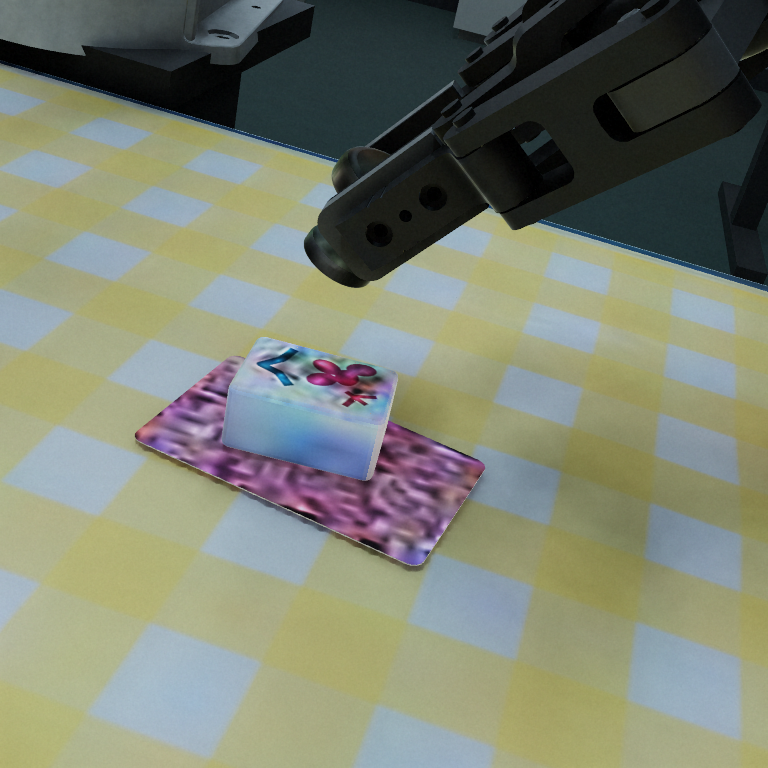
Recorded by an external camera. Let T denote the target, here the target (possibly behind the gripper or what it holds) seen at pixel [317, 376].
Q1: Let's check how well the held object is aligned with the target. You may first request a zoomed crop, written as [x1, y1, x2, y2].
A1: [150, 180, 420, 450]
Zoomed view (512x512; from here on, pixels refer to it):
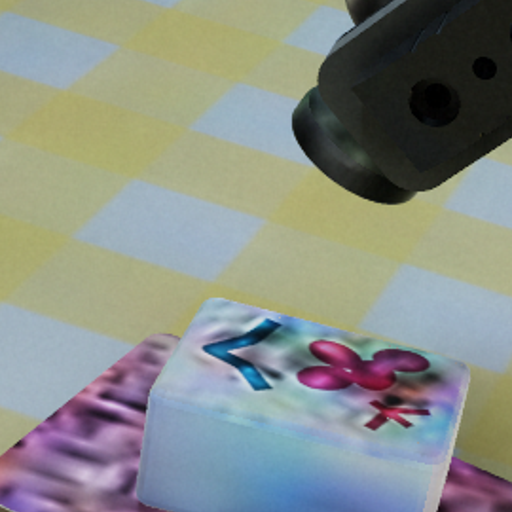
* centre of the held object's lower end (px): [352, 154]
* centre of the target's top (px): [318, 372]
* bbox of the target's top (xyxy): [148, 289, 474, 463]
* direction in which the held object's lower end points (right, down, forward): [-0.56, 0.65, 0.52]
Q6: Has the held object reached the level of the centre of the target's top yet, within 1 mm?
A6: no
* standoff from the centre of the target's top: 31.2 mm
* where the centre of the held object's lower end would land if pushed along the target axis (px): [316, 341]
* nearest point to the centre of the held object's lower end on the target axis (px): [355, 182]
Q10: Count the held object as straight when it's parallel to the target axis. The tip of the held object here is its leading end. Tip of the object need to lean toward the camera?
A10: Yes
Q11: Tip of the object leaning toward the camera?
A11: No
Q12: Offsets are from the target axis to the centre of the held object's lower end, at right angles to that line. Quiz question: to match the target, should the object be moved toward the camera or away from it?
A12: Toward it
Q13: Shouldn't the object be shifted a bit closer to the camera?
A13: Yes
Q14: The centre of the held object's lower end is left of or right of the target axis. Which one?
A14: left
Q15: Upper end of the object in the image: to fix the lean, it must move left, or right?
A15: left
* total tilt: 23 deg
